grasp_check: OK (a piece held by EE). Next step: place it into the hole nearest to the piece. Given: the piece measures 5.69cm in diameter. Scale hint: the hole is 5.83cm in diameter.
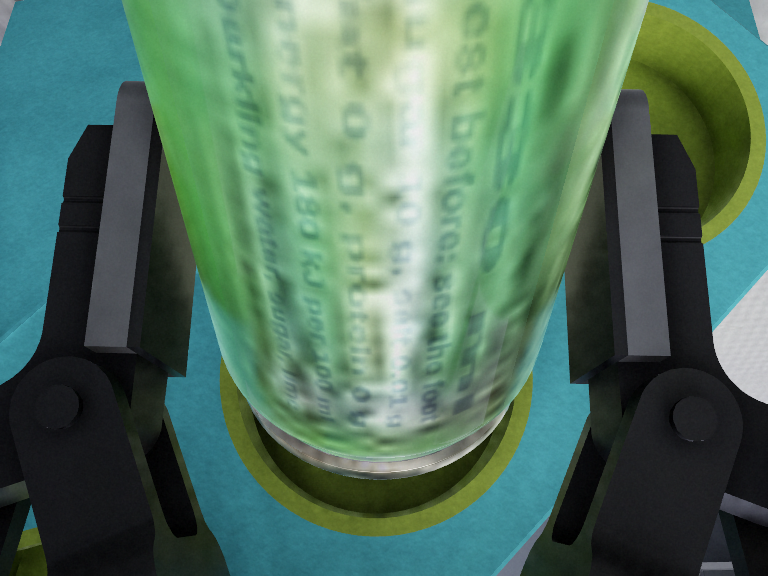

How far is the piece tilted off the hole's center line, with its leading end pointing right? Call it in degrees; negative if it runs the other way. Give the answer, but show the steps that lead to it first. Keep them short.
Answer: Leading end at (379, 349)
50 mm back along its center line: (382, 149)
If it were straight, that would be at (385, 287)
The difference has a component of 2.2 px left
At about 7.54 px/mm, that's 2.2 / 7.54 = 0.3 mm
Its back end leans asin(0.3 / 50) = 0° that way
Final answer: 0
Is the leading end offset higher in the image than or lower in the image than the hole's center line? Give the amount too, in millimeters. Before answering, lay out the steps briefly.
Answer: Leading end at (379, 349), hole at (376, 372)
Gap along the axis ≈ 14.9 mm
Pushed straight in, it lands at (378, 360)
Its miss has a component of 11.6 px up in the image
Scale that way ≈ 4.76 px/mm
Offset = 11.6 / 4.76 = 2.4 mm
Final answer: 2.4 mm higher
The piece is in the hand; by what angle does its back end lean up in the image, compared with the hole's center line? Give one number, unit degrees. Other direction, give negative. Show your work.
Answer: Leading end at (379, 349)
50 mm back along its center line: (382, 149)
If it were straight, that would be at (385, 287)
The difference has a component of 148.9 px up in the image
At about 7.16 px/mm, that's 148.9 / 7.16 = 20.8 mm
Its back end leans asin(20.8 / 50) = 25° that way, so its leading end points down in the image
Final answer: +25
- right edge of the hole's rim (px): (516, 372)
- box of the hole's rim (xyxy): [236, 238, 516, 518]
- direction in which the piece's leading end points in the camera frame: [-0.01, 0.62, 0.78]
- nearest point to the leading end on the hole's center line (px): (377, 362)
